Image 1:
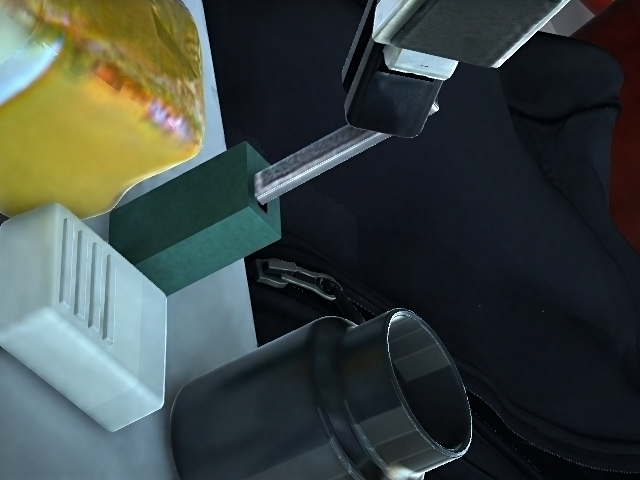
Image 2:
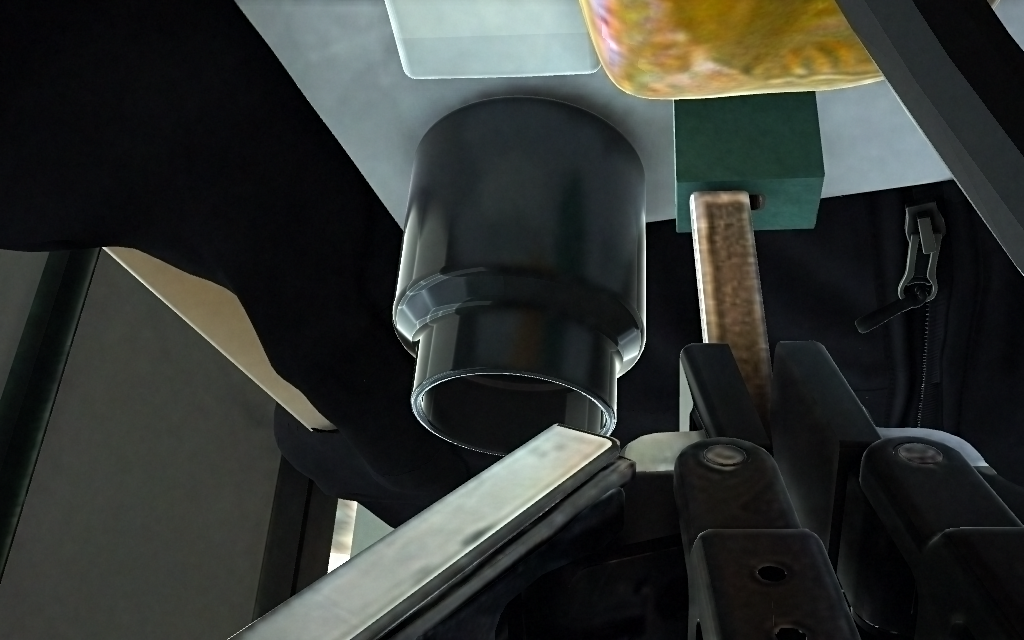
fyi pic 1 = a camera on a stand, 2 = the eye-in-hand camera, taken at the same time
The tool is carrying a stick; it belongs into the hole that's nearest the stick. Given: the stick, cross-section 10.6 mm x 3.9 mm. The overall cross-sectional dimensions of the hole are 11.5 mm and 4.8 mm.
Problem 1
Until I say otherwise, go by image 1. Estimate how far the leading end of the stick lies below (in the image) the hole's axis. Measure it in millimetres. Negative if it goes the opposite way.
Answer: -1.8

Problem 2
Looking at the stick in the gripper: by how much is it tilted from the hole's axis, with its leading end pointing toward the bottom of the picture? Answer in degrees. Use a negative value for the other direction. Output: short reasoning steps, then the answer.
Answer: Leading end at (256, 190)
30 mm back along its center line: (346, 142)
If it were straight, that would be at (345, 144)
The difference has a component of 1.4 px toward the top of the picture
At about 3.63 px/mm, that's 1.4 / 3.63 = 0.4 mm
Its tail end leans asin(0.4 / 30) = 1° that way, so its leading end points toward the bottom of the picture
Final answer: +1

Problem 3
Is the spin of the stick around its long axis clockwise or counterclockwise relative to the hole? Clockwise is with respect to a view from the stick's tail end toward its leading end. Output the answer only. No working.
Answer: clockwise

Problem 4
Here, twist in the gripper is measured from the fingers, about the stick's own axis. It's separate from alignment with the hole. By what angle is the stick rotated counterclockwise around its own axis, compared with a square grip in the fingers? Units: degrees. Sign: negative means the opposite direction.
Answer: +1

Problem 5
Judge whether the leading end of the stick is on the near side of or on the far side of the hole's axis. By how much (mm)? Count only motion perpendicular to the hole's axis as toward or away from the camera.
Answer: near side, 4.5 mm

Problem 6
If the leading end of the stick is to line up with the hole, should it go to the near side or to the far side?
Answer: far side

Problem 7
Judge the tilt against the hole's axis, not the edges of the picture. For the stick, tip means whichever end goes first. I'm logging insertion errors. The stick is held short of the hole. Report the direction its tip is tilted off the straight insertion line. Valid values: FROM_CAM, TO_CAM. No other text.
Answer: TO_CAM

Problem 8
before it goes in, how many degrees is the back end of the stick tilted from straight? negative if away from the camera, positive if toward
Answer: -3°
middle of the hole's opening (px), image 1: (261, 195)
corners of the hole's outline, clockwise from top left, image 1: (256, 175), (266, 185), (267, 214), (257, 204)
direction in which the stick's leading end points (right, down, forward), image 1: [-0.84, 0.44, 0.33]
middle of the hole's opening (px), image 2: (729, 203)
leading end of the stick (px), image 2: (718, 195)
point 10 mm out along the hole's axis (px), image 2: (732, 247)
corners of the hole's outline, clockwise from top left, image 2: (698, 196), (762, 194), (760, 209), (698, 211)
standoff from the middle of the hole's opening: 1.2 mm
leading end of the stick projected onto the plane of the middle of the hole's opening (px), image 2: (718, 189)
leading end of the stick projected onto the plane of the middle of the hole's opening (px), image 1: (253, 192)

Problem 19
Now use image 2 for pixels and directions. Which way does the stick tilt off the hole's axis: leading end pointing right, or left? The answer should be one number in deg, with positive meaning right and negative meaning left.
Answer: -3

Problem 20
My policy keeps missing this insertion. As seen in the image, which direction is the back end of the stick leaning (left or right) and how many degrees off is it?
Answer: Right, 3 degrees
